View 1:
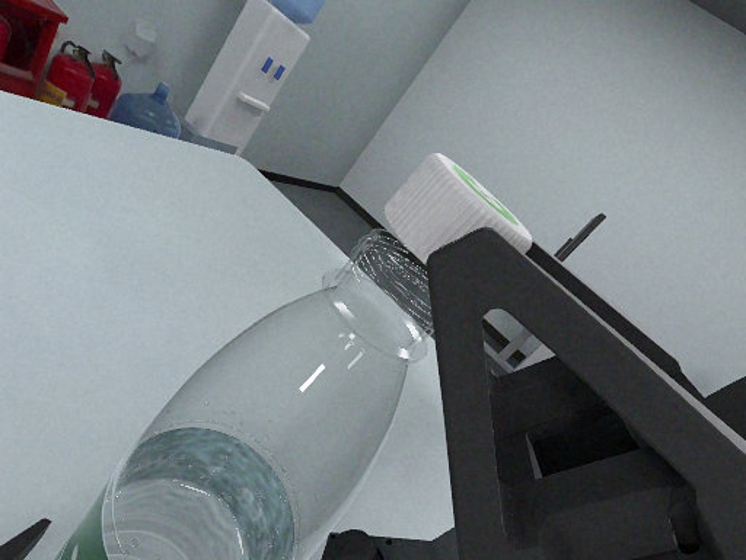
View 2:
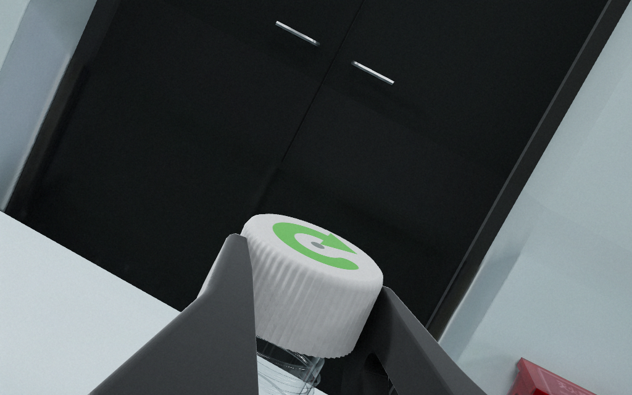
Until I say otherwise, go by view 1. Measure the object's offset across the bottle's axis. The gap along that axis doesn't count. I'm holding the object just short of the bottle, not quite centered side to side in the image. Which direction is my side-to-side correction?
Leftward.

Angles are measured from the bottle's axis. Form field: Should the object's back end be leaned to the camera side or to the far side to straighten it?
The back end should be leaned 4° to the far side.

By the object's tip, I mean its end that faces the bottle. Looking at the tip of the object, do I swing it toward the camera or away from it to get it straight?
Toward

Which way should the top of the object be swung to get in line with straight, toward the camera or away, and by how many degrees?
Away from the camera, 4°

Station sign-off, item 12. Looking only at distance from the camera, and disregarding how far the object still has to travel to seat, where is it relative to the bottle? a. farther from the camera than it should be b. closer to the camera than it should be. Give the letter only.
a

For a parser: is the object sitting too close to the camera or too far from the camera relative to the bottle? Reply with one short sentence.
It is too far from the camera.

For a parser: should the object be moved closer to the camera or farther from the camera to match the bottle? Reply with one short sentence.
It should be moved closer to the camera.

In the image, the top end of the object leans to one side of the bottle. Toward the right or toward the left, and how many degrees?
Toward the right, 3°
